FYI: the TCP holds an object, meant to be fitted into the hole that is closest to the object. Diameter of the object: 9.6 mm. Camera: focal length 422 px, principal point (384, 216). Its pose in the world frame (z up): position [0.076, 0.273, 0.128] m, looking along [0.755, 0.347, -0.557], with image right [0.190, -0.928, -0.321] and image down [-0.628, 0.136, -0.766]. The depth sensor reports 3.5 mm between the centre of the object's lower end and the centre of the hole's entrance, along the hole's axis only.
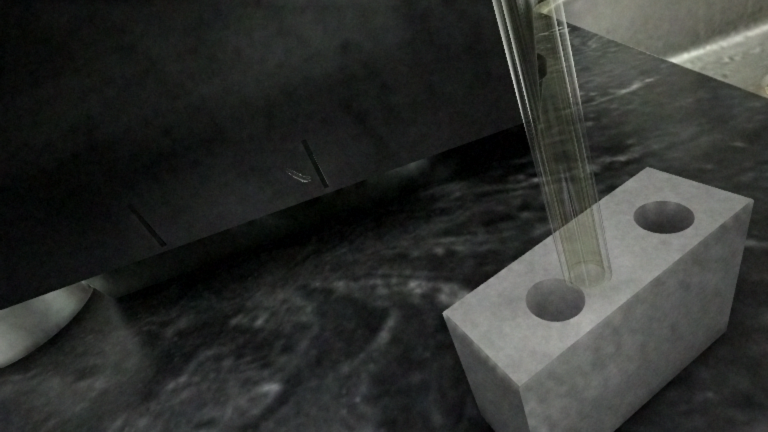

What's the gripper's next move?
Swing the object's back end 5 degrees to the right and 5 degrees nearer to the camera, pivoting on its leading end. Move the object 7 mm to the left and 3 mm nearer to the camera. Then slide it straight in.

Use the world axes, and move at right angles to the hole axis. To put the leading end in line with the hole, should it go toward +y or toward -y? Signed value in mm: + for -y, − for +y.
-7

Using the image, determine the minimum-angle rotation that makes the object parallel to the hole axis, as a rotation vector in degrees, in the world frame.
[5, -5, 0]

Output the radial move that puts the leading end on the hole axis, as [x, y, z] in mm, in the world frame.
[-2.9, 7.3, 0.0]

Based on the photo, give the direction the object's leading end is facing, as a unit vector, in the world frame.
[-0.09, -0.09, -0.99]
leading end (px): (587, 275)
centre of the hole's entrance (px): (554, 299)
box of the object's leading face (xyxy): [563, 260, 612, 291]
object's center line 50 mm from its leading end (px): (537, 47)
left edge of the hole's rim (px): (525, 299)
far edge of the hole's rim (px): (553, 278)
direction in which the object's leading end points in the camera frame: [0.38, 0.81, 0.45]
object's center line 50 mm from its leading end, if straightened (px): (570, 47)
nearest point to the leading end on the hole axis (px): (553, 288)
